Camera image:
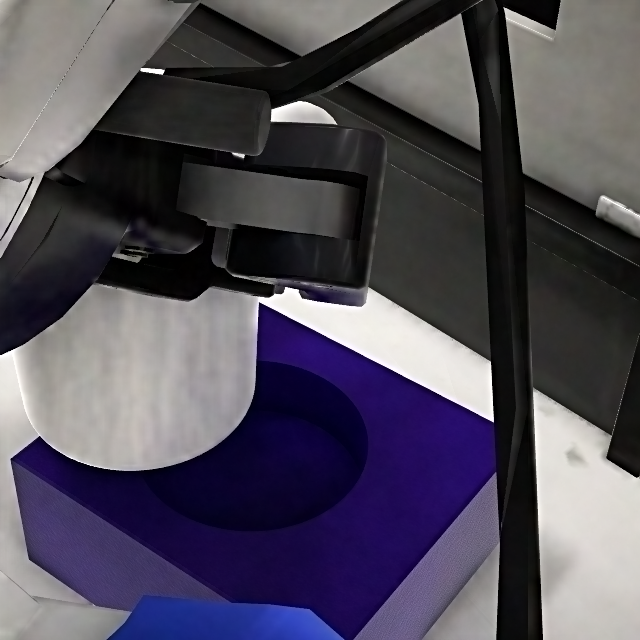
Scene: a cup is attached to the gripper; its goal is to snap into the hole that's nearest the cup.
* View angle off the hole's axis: 43 deg
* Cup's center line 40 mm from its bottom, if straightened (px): [132, 284]
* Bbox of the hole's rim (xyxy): [135, 361, 368, 530]
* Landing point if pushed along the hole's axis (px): [143, 428]

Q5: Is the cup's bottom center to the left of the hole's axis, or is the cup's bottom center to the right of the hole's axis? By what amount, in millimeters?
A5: Left, 30.3 mm

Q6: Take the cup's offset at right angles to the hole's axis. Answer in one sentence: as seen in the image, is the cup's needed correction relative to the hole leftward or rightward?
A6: Its needed correction is rightward.
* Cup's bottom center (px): [141, 395]
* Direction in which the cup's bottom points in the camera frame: [-0.02, 0.77, 0.64]
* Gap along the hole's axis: 12.8 mm

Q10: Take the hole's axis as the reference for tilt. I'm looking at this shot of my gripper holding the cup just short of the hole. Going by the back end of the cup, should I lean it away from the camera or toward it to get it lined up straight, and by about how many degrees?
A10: Toward the camera, 2°

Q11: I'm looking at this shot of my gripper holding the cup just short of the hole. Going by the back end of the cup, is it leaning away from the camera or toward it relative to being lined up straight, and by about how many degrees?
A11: Away from the camera, 2°

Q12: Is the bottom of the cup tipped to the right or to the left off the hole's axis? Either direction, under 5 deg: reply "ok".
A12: ok
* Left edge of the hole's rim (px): [134, 445]
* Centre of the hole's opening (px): [252, 439]

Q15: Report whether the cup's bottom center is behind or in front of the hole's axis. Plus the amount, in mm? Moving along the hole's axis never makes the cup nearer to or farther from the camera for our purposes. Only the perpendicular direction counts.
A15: Behind, 6.6 mm

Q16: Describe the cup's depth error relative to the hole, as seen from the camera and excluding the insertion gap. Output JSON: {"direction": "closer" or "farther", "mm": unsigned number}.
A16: {"direction": "farther", "mm": 6.6}
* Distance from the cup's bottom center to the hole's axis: 31.1 mm
